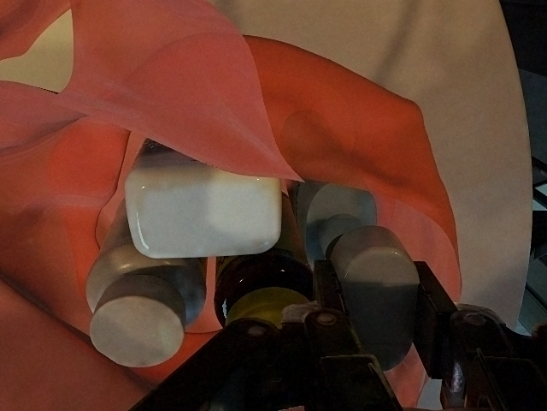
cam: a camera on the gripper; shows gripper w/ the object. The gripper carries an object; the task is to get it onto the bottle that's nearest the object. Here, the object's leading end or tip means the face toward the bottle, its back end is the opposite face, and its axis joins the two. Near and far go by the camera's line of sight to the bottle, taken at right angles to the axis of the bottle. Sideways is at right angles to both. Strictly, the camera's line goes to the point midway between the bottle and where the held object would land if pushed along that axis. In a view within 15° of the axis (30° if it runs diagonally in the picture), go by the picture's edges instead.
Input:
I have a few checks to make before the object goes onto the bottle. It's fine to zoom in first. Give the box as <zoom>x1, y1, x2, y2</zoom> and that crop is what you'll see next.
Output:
<zoom>280, 180, 460, 360</zoom>
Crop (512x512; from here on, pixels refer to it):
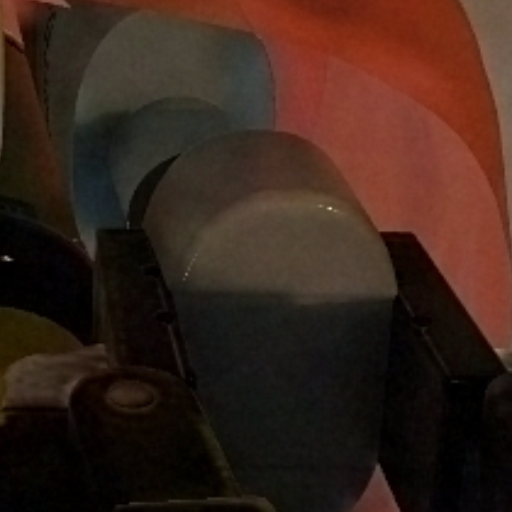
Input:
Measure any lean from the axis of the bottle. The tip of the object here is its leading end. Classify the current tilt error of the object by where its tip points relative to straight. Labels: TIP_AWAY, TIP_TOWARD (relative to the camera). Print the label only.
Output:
TIP_AWAY
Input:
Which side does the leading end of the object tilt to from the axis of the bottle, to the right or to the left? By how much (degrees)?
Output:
0.8° right
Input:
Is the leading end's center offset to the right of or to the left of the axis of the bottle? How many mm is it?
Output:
0.8 mm right
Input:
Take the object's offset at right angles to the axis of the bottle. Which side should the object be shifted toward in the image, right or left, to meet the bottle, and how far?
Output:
Left, 0.8 mm
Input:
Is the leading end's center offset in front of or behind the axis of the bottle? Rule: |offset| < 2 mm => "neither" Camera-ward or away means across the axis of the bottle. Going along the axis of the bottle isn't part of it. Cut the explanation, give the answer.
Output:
Behind
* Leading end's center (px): (242, 299)
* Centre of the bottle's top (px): (198, 210)
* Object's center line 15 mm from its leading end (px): (266, 357)
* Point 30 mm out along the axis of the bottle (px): (262, 363)
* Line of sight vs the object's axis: 28.4°
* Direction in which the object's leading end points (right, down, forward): [0.01, -0.29, 0.96]
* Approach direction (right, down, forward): [-0.09, -0.45, 0.89]
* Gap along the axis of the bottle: 6.3 mm
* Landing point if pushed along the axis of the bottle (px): (230, 269)
